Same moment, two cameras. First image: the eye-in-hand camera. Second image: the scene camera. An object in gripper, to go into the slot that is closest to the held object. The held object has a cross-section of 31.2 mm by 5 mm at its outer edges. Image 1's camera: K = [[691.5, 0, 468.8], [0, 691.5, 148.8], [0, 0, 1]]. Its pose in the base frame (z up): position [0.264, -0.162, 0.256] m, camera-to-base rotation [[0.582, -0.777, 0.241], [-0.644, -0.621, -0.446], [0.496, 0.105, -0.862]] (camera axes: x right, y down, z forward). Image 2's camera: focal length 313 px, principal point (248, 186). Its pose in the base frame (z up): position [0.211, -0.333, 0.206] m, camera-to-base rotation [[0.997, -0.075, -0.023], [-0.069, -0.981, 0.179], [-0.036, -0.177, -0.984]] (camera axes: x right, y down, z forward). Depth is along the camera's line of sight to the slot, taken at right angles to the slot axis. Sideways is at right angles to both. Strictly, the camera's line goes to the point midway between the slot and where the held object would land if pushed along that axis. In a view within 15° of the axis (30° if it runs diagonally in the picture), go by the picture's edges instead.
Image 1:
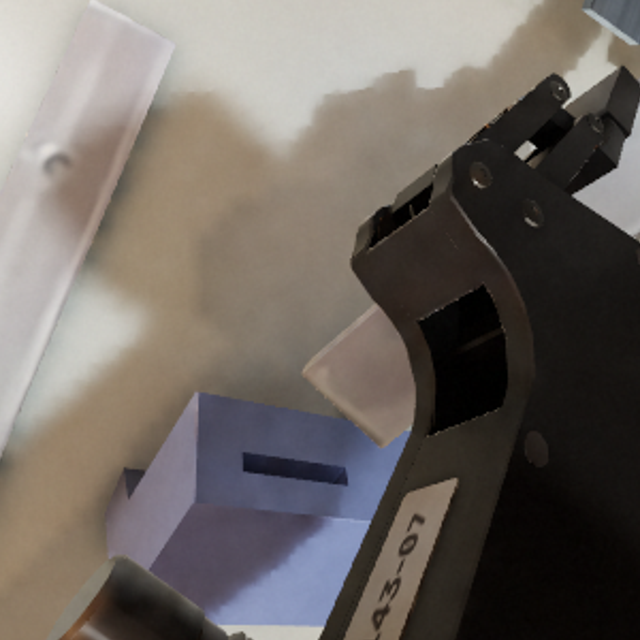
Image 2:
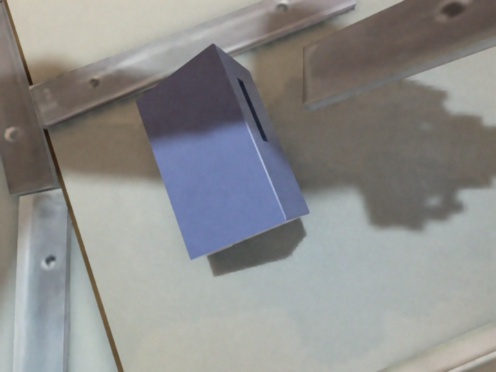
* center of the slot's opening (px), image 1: (297, 469)
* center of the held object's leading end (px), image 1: (342, 408)
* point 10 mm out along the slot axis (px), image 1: (313, 445)
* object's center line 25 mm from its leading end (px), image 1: (406, 355)
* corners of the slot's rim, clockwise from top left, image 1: (242, 451), (345, 467), (348, 486), (242, 471)
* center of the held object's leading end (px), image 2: (303, 79)
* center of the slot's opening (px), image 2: (252, 109)
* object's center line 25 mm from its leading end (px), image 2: (364, 55)
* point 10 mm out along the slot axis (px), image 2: (271, 98)
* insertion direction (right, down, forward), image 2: [-0.82, 0.40, 0.39]
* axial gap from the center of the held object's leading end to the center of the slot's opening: 25.6 mm
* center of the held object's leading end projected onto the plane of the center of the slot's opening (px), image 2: (252, 110)
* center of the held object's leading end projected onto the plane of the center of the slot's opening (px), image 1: (298, 470)

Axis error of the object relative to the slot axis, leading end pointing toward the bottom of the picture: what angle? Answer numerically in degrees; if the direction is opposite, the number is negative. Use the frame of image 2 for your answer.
-9

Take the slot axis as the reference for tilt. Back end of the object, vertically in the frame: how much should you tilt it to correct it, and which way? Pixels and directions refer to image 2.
9°, up

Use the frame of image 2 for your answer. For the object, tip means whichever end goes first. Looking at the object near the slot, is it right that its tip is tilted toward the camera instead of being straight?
No

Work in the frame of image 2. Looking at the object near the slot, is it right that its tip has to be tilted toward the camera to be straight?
Yes

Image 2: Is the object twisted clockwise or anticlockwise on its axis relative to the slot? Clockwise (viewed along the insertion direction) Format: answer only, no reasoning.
clockwise

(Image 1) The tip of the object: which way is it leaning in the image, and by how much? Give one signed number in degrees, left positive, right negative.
13°

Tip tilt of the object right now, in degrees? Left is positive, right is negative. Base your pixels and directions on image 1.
+13°

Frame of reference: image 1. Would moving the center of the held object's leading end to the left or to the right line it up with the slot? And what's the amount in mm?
0.5 mm left
